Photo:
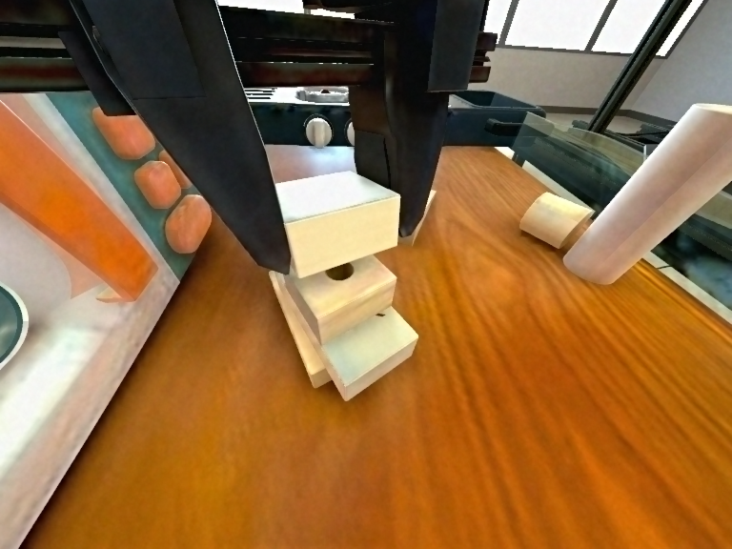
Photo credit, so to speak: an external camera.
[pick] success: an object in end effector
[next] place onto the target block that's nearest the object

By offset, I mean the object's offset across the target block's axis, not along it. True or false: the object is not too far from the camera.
False

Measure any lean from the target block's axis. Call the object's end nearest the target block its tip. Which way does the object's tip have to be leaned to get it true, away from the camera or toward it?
Away

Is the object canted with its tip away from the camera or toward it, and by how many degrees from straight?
Tip toward the camera, 8.0°

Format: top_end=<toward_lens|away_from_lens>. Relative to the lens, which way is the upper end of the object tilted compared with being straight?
top_end=away_from_lens

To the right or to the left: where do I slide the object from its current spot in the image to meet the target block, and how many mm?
To the right, 1.3 mm

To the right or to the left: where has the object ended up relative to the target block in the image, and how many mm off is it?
To the left, 1.3 mm

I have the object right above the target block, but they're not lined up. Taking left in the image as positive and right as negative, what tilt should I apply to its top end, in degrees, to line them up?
-3.2°

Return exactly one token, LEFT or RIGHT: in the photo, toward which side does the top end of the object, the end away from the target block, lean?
LEFT

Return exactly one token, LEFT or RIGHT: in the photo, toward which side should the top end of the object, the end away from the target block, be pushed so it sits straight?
RIGHT

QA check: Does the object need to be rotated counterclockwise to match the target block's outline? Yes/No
Yes
